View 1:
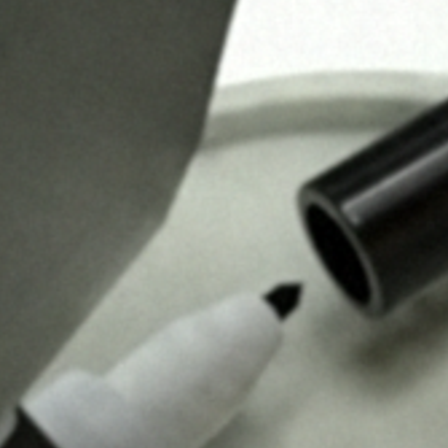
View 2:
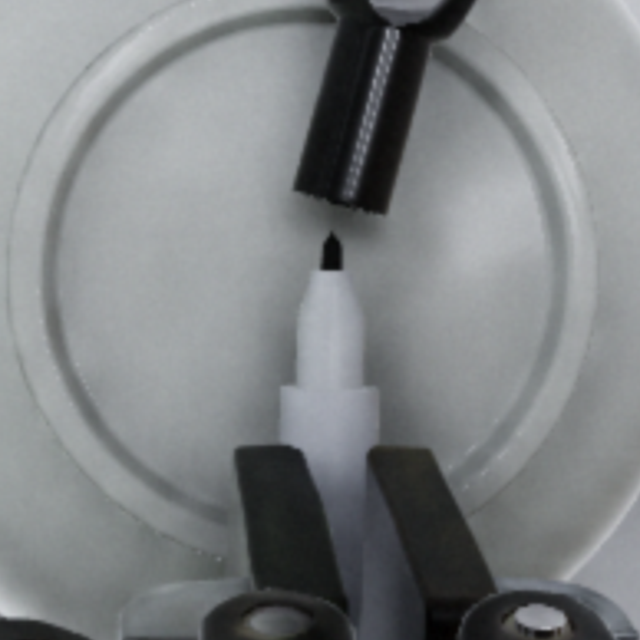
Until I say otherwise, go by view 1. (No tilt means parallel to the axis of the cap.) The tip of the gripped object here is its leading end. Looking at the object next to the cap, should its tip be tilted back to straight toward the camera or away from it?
Its tip should be tilted back toward the camera.
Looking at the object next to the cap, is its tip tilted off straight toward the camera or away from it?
Its tip is tilted off away from the camera.
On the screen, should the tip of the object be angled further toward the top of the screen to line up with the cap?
No
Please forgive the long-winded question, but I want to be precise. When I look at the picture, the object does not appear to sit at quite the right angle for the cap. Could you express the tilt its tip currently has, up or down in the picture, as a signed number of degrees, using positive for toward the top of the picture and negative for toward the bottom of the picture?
+8°
